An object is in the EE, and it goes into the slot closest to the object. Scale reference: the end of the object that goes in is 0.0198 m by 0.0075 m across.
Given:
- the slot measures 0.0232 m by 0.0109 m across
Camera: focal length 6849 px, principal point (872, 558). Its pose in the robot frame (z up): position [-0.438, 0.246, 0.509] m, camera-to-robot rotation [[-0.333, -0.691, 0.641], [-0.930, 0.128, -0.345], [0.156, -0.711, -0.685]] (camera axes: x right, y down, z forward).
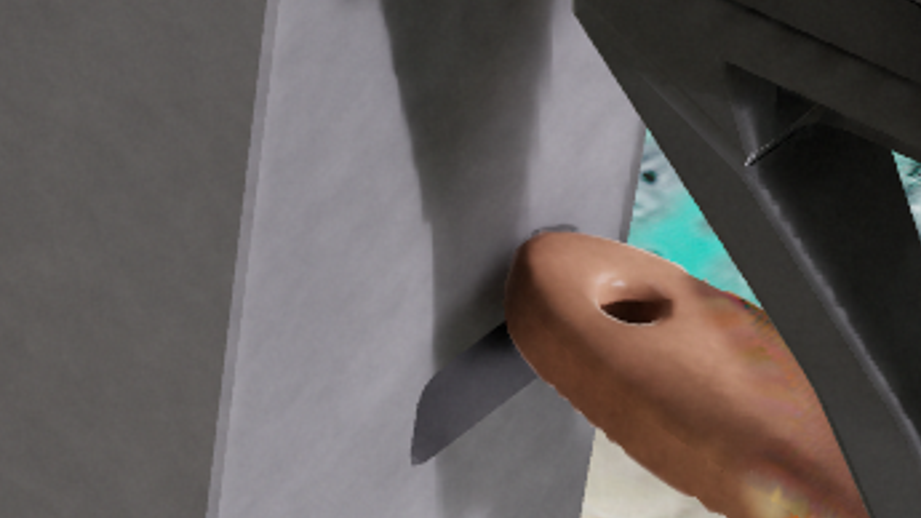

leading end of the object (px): (519, 263)
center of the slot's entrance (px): (500, 365)
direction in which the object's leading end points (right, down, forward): [-0.79, -0.52, 0.33]
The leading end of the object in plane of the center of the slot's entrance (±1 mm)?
yes
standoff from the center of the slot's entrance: 0.2 mm
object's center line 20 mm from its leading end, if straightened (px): (705, 381)
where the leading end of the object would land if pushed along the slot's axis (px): (517, 262)
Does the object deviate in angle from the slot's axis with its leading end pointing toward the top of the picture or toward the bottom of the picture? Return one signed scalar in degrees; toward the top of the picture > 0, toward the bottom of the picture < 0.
1
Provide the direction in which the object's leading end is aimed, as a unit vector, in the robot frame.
[0.83, 0.55, 0.02]
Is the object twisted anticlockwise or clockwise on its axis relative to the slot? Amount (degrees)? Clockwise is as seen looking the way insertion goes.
clockwise, 8°
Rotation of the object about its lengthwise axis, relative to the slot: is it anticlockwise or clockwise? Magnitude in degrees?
clockwise, 8°
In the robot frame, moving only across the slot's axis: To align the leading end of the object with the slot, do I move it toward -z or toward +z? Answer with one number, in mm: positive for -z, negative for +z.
11.8
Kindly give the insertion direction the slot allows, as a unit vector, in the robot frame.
[0.84, 0.55, 0.00]
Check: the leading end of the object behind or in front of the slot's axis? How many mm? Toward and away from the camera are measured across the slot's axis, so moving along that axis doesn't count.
in front, 8.6 mm
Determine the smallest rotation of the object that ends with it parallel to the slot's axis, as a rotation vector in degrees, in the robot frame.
[-1, 1, 0]
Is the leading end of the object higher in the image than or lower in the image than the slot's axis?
higher
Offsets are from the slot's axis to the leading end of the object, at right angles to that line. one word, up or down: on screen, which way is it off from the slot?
up
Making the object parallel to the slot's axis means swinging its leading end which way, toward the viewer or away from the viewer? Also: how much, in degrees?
away, 1°
